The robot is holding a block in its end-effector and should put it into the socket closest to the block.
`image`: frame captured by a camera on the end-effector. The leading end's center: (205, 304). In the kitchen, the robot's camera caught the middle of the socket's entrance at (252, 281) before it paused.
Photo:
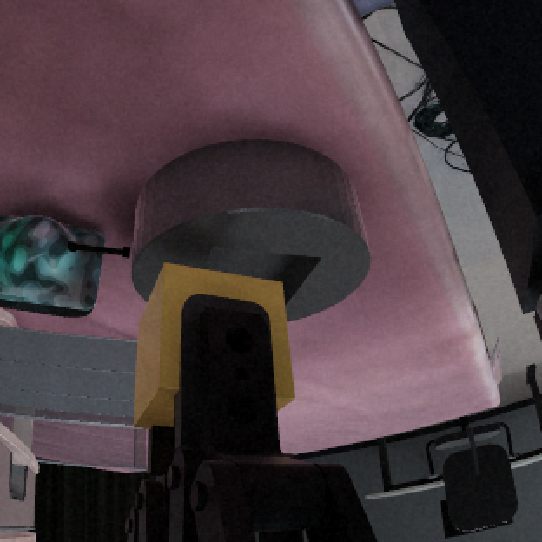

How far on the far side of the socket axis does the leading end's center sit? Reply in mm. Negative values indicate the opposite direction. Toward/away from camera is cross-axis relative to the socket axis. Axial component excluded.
-29.0
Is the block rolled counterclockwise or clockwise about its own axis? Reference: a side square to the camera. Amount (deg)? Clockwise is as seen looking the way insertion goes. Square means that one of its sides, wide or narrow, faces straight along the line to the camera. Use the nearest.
clockwise, 18°
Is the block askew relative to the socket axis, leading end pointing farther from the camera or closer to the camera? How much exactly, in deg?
farther, 4°
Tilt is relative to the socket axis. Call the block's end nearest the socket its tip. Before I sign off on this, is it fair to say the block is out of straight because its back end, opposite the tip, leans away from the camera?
No
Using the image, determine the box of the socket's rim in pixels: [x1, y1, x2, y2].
[190, 247, 322, 308]
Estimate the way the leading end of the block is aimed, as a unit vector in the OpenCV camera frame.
[-0.05, -0.77, 0.64]
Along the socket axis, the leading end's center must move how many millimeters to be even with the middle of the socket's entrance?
22.2 mm
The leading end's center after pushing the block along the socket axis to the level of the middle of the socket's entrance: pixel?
(204, 239)
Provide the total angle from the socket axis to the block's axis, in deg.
4°
